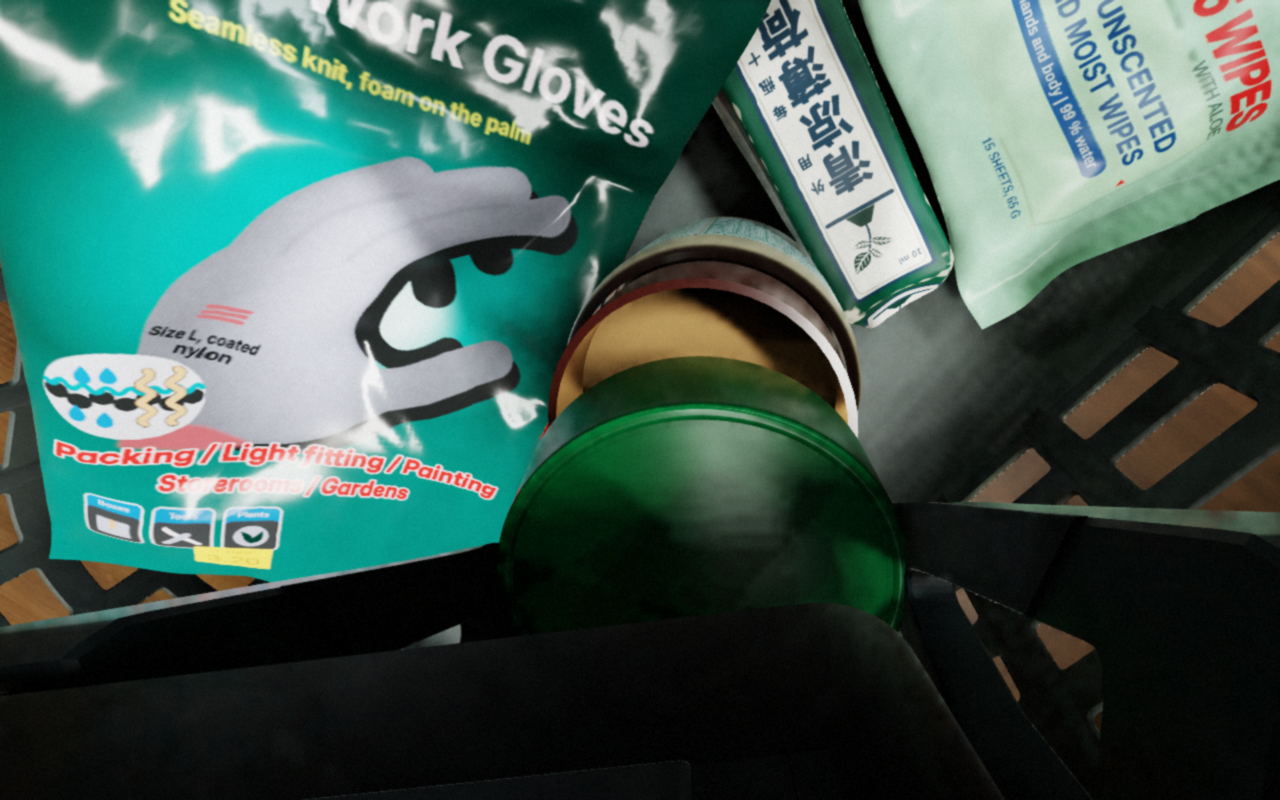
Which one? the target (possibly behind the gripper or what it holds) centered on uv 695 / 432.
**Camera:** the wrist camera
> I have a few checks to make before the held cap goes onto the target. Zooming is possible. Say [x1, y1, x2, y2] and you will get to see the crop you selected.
[270, 70, 1000, 800]
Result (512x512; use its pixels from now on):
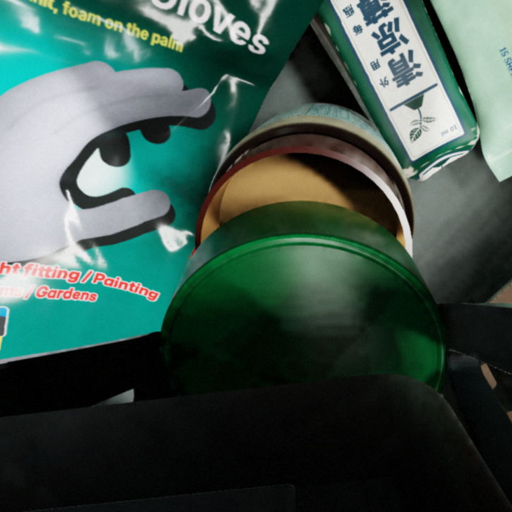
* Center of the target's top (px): (298, 254)
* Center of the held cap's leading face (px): (298, 317)
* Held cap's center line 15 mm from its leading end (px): (300, 352)
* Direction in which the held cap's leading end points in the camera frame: [0.07, -0.38, 0.92]
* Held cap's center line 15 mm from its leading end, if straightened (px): (292, 351)
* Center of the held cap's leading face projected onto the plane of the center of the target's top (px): (301, 305)
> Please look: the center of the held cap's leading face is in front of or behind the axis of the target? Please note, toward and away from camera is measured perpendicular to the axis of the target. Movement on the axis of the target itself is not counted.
Behind
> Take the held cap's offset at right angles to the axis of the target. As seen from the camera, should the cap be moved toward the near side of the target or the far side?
near
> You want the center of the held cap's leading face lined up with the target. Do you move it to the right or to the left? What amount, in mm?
4 mm left
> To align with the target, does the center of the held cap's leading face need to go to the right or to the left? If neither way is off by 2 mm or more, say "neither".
Left
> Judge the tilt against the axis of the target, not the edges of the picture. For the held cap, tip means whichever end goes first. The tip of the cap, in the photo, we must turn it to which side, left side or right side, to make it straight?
right
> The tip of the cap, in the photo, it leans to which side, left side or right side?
left
